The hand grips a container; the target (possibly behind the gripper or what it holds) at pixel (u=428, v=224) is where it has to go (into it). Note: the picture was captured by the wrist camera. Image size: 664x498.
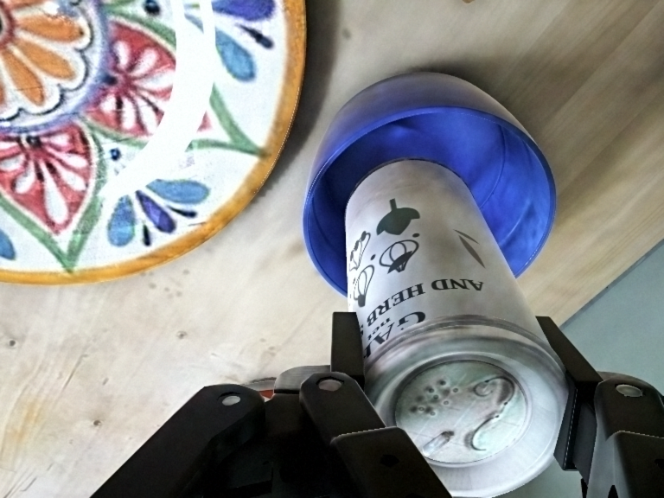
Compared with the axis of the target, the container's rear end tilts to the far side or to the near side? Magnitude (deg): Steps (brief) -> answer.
Leading end at [410, 219]
50 mm back along its center line: [426, 287]
If it were straight, that would be at [429, 311]
The difference has a component of 21.5 px to the near side
At about 2.36 px/mm, that's 21.5 / 2.36 = 9.1 mm
Its rear end leans asin(9.1 / 50) = 10° that way, so its leading end points to the far side
Answer: Near side, 10°
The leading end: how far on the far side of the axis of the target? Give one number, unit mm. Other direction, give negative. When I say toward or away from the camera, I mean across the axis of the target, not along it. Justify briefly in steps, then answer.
Leading end at [410, 219], target at [428, 224]
Gap along the axis ≈ 24.5 mm
Pushed straight in, it lands at [402, 185]
Its miss has a component of 44.0 px to the near side
Scale that way ≈ 1.97 px/mm
Offset = 44.0 / 1.97 = 22.3 mm
Answer: -22.3
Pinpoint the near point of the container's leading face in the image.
[395, 158]
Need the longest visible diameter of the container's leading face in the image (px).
132 px
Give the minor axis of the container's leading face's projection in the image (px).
120 px
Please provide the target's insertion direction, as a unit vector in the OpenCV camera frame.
[-0.02, -0.61, 0.79]
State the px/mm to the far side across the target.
1.9
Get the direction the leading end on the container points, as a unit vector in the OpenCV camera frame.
[0.01, -0.46, 0.89]
